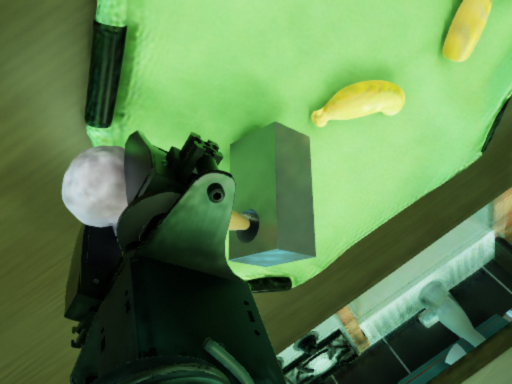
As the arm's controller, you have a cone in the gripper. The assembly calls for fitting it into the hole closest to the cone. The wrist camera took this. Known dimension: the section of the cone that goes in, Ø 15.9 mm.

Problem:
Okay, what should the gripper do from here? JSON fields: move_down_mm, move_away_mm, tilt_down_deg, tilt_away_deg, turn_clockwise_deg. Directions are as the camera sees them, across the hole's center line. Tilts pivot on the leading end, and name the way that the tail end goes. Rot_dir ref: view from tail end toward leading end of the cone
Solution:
{"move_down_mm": 0.7, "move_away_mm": 3.6, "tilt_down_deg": 1, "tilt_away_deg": -4, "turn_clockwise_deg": 0}
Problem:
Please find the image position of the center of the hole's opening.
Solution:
(247, 226)
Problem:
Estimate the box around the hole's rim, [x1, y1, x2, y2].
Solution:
[236, 209, 259, 243]
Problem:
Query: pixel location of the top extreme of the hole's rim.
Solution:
(251, 209)
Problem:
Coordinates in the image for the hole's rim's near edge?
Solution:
(258, 228)
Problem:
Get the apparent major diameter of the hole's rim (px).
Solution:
35
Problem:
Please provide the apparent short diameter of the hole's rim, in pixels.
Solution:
22
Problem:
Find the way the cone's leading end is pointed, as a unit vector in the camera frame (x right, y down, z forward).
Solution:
[0.78, 0.25, 0.58]
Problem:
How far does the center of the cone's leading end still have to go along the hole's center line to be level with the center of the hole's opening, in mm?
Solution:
2.5 mm
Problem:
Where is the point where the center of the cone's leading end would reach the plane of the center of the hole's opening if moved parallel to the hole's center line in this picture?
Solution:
(252, 225)
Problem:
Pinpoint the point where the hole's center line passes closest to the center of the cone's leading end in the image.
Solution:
(243, 225)
